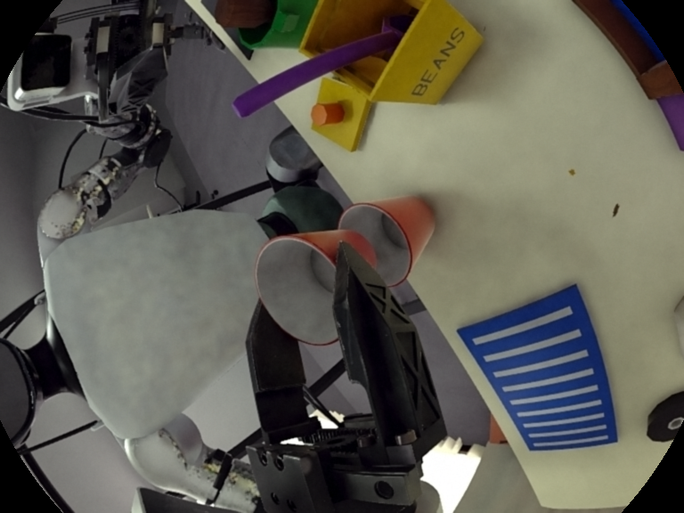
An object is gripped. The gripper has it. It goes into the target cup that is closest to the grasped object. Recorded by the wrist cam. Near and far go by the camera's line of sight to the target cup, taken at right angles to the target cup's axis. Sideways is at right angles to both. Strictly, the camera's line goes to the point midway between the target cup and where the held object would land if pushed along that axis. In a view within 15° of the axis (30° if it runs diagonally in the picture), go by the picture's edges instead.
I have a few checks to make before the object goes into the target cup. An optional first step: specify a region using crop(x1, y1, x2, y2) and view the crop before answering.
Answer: crop(240, 140, 470, 370)
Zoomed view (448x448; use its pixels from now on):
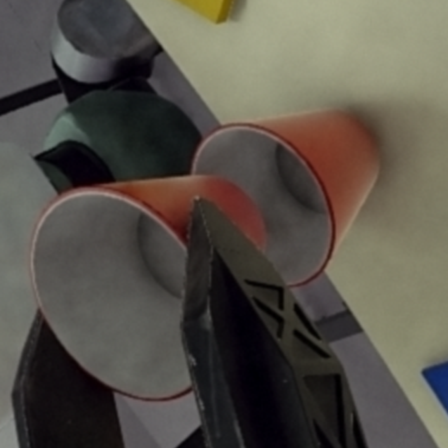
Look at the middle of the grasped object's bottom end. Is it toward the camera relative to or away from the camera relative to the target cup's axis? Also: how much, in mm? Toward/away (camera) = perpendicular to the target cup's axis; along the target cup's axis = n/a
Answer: away, 11.2 mm
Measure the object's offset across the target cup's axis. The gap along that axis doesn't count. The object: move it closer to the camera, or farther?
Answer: Closer
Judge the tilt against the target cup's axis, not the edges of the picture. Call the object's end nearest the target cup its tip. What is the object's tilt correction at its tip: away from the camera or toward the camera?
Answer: The tip needs 18° toward the camera.
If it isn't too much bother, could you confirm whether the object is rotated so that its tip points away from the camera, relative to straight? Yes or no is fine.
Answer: Yes
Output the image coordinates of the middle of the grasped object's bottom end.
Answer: (212, 231)
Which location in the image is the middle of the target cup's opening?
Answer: (256, 210)
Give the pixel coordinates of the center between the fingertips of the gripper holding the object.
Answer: (121, 259)
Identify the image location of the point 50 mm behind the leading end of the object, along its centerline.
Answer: (112, 302)
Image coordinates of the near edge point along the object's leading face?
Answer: (255, 201)
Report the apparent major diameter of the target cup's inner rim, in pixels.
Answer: 168 px
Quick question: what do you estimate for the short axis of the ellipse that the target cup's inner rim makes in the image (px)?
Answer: 116 px
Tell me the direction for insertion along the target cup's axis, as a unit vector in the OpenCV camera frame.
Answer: [0.67, -0.43, 0.60]
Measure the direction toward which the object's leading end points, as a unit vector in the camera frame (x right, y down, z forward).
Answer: [0.47, -0.31, 0.83]
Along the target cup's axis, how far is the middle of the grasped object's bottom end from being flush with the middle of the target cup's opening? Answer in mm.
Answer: 9.6 mm
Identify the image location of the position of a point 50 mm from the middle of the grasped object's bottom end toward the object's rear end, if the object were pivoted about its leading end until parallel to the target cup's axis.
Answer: (81, 318)
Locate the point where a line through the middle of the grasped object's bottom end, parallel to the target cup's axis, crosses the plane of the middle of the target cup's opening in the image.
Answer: (232, 218)
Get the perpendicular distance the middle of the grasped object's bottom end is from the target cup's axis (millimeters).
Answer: 11.4 mm
